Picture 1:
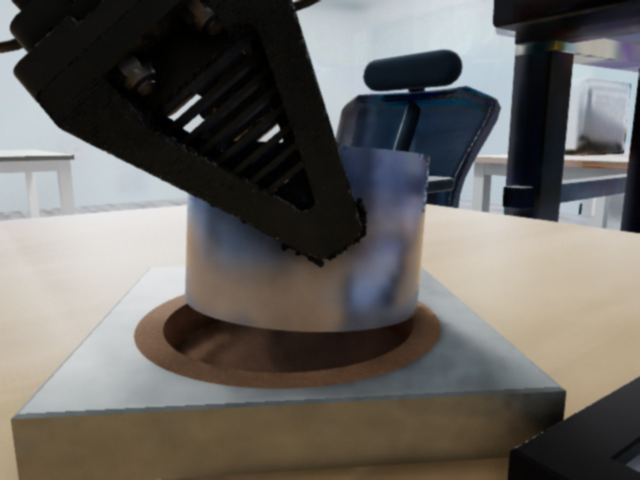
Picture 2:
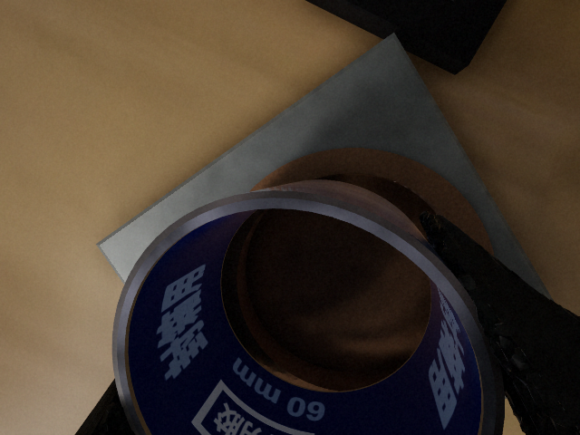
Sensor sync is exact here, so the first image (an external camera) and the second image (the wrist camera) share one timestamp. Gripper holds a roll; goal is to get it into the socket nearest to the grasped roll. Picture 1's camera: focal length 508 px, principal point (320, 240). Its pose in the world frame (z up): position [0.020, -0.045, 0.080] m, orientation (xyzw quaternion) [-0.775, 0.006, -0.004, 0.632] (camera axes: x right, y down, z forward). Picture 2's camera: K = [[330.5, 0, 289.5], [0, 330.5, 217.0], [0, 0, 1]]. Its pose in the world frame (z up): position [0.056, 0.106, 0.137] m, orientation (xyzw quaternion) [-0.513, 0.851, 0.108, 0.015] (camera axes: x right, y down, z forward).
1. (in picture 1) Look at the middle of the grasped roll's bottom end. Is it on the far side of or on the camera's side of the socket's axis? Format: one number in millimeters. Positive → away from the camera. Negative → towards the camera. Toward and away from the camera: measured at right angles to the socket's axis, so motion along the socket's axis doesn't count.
10
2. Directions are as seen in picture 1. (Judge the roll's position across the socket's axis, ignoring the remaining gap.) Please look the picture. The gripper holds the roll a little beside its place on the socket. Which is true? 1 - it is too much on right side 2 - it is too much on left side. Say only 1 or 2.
1
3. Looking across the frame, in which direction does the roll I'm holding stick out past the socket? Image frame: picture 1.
To the right.
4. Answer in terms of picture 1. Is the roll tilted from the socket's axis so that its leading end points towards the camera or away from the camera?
towards
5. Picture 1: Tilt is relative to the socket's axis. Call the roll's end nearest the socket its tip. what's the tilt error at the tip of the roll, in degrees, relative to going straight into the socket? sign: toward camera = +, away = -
+4°
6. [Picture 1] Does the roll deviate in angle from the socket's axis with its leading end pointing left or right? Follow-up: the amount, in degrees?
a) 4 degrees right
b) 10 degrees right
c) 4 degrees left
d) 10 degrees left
c
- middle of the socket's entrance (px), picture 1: (290, 317)
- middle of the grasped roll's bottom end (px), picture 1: (302, 297)
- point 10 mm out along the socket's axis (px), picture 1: (289, 289)
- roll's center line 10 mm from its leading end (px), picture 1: (303, 270)
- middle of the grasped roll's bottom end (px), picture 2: (318, 294)
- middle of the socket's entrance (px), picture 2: (348, 289)
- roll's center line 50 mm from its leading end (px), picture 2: (285, 380)
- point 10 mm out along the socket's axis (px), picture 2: (349, 300)
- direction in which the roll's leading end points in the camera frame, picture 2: [0.23, -0.15, 0.96]
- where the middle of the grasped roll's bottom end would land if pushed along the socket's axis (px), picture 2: (319, 290)
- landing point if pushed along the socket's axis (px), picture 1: (302, 307)
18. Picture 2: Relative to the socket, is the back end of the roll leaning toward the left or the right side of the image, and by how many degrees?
Toward the left side, 5 degrees
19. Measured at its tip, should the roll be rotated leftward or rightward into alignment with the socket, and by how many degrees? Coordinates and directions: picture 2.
Leftward, 5°
